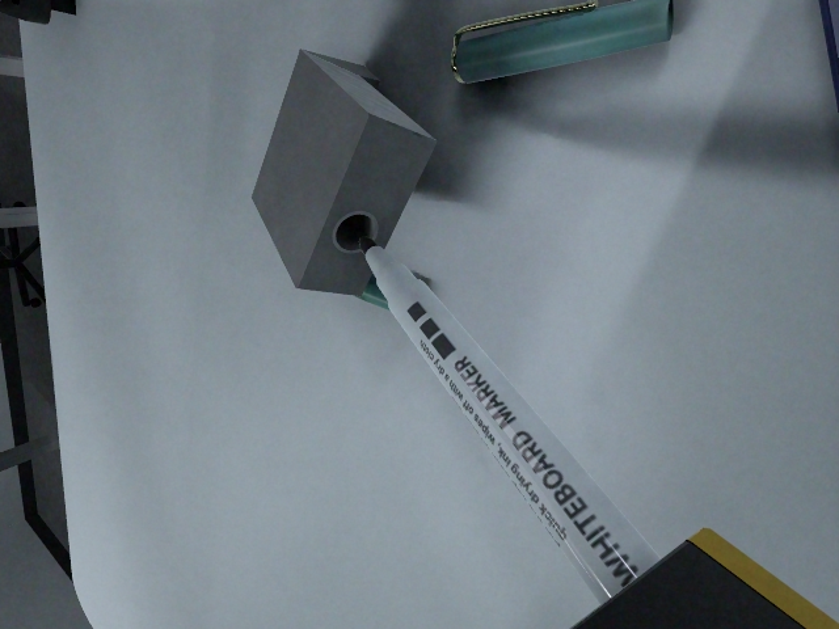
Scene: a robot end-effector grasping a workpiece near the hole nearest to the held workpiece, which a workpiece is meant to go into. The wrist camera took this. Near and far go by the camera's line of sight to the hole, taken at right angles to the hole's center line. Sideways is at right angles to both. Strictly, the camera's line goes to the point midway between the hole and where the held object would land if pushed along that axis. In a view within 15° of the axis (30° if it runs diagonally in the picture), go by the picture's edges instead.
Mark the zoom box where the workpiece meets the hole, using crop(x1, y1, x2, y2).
crop(270, 150, 440, 320)
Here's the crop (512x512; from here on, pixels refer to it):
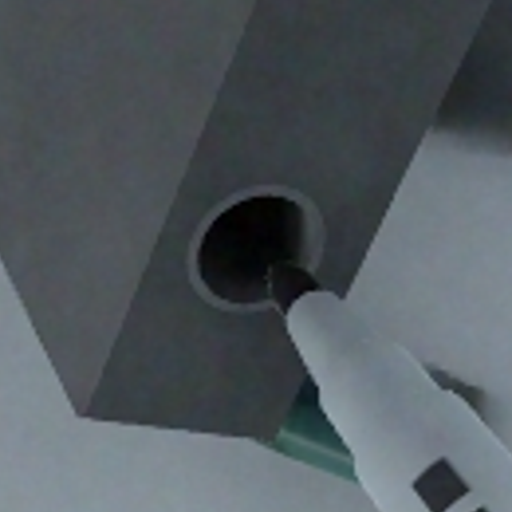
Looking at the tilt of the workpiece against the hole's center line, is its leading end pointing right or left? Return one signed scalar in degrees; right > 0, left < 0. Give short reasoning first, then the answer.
Leading end at [275, 267]
30 mm back along its center line: [417, 448]
If it were straight, that would be at [407, 451]
The difference has a component of 9.9 px right
At about 11.68 px/mm, that's 9.9 / 11.68 = 0.8 mm
Its back end leans asin(0.8 / 30) = 2° that way, so its leading end points left
Answer: -2
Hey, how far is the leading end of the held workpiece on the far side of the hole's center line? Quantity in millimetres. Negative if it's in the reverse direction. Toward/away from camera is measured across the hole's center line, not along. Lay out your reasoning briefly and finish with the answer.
Leading end at [275, 267], hole at [257, 250]
Gap along the axis ≈ 1.7 mm
Pushed straight in, it lands at [269, 258]
Its miss has a component of 13.4 px away from the camera
Scale that way ≈ 8.08 px/mm
Offset = 13.4 / 8.08 = 1.7 mm
Answer: 1.7
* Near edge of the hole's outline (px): [227, 208]
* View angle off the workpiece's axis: 40°
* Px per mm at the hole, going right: 10.2
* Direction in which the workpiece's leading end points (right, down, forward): [-0.48, -0.61, 0.63]
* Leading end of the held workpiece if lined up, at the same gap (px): [263, 259]
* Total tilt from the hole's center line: 2°
